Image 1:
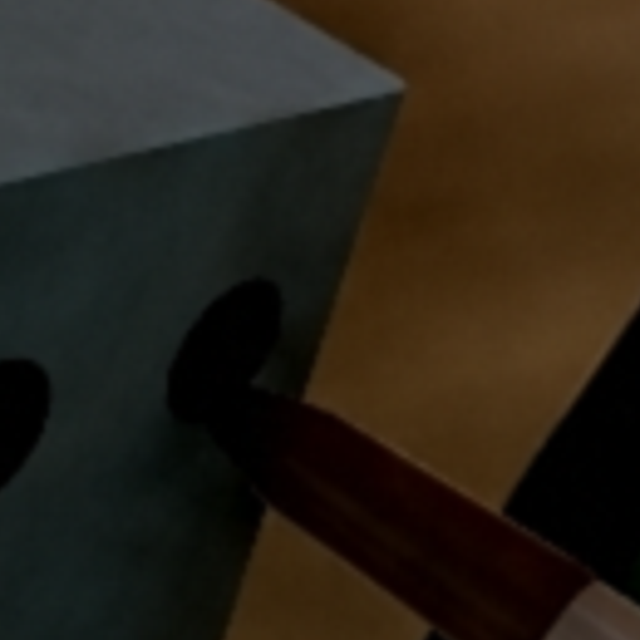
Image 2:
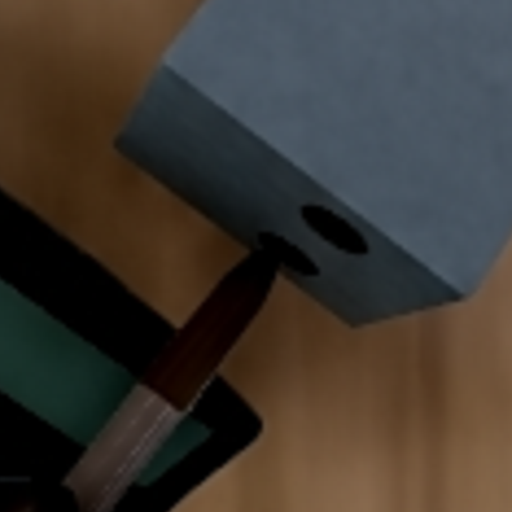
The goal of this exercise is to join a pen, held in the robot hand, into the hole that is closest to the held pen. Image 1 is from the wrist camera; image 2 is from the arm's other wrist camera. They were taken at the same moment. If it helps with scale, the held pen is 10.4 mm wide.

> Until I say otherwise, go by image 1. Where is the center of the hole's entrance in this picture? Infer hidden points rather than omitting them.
(225, 351)
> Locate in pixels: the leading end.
(204, 394)
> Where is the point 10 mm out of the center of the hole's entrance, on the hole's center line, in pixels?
(322, 417)
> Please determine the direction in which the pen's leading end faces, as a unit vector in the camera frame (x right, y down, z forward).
[-0.81, -0.52, 0.27]
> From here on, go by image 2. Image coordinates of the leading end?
(276, 246)
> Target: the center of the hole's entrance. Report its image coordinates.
(287, 254)
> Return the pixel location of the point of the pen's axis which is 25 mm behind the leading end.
(192, 357)
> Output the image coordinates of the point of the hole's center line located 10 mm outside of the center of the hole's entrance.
(257, 298)
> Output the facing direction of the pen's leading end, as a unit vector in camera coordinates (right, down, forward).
[0.60, -0.79, 0.16]
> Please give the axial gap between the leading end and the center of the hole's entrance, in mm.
0.8
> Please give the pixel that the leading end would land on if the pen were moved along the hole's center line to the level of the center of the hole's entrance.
(279, 242)
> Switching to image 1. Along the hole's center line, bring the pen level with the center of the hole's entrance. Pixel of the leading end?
(197, 388)
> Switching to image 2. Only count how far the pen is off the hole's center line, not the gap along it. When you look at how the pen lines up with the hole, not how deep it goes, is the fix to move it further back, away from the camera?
Yes
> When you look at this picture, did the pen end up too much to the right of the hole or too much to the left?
left
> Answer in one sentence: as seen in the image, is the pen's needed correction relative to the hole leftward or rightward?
Its needed correction is rightward.
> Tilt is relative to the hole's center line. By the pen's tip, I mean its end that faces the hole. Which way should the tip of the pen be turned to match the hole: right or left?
Left
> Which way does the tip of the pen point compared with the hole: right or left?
Right
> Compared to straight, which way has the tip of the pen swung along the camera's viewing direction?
Toward the camera
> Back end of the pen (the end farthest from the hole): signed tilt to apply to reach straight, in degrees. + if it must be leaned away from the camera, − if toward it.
-4°
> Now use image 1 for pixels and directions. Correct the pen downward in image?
No
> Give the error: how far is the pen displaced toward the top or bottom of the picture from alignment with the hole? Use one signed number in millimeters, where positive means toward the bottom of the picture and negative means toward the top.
+3.6 mm
